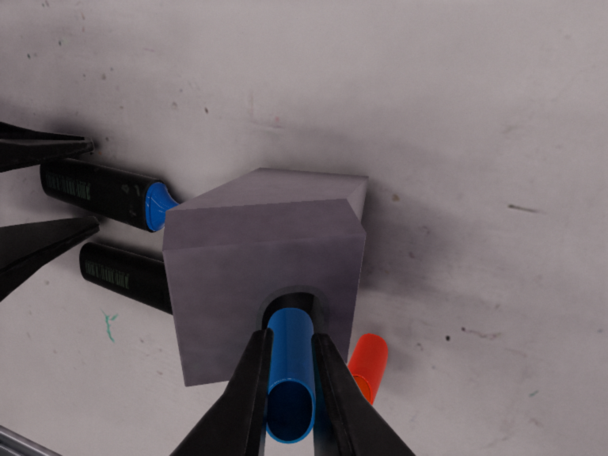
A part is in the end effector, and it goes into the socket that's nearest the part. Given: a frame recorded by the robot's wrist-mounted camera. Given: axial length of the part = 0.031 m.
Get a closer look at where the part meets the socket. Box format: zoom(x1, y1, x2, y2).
zoom(200, 226, 430, 456)
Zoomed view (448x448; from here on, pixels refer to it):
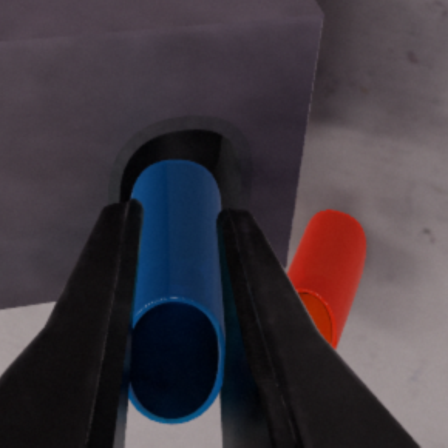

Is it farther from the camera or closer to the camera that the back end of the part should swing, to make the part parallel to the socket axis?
Farther

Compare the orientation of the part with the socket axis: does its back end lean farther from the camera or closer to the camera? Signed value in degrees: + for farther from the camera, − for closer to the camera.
-9

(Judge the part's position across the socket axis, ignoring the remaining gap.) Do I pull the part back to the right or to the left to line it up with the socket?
right

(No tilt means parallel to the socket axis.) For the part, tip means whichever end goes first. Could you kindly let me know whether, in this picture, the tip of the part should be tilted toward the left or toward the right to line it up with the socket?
The tip should be tilted toward the left.

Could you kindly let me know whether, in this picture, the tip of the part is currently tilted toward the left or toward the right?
The tip is tilted toward the right.

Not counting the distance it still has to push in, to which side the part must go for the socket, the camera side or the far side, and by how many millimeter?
To the camera side, 1.3 mm.

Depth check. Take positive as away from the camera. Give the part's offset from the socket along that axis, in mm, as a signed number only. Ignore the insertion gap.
+1.3

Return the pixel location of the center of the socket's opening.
(180, 199)

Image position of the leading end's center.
(175, 221)

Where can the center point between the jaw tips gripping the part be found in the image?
(178, 203)

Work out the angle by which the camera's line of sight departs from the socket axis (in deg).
48
